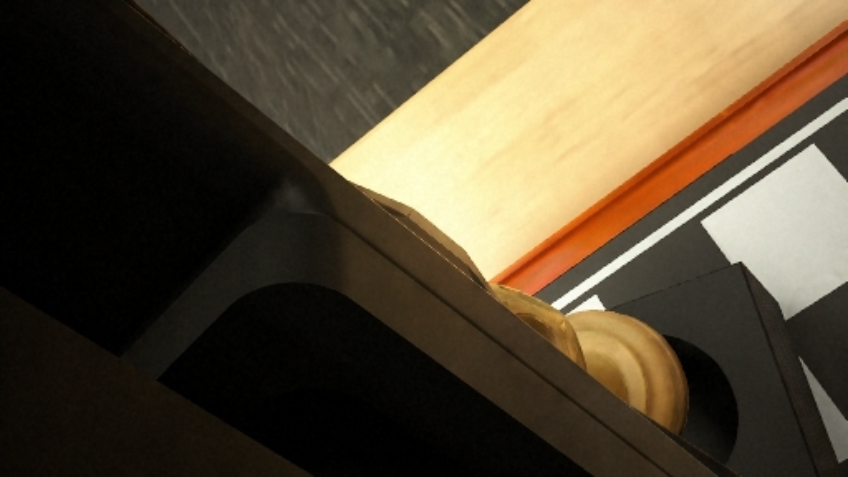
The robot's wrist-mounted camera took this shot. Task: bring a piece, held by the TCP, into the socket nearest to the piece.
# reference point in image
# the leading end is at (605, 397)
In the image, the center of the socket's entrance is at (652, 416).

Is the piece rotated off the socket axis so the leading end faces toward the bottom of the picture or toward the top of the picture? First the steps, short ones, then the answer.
Leading end at (605, 397)
10 mm back along its center line: (587, 394)
If it were straight, that would be at (588, 391)
The difference has a component of 3.4 px toward the bottom of the picture
At about 4.85 px/mm, that's 3.4 / 4.85 = 0.7 mm
Its rear end leans asin(0.7 / 10) = 4° that way, so its leading end points toward the top of the picture
Answer: up
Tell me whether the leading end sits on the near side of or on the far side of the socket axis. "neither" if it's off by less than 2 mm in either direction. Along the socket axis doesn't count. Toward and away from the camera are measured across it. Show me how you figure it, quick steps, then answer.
Leading end at (605, 397), socket at (652, 416)
Gap along the axis ≈ 33.1 mm
Pushed straight in, it lands at (652, 415)
Its miss has a component of 0.5 px to the near side
Scale that way ≈ 4.03 px/mm
Offset = 0.5 / 4.03 = 0.1 mm
Answer: neither
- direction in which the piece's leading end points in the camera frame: [0.53, 0.21, 0.82]
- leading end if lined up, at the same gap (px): (604, 397)
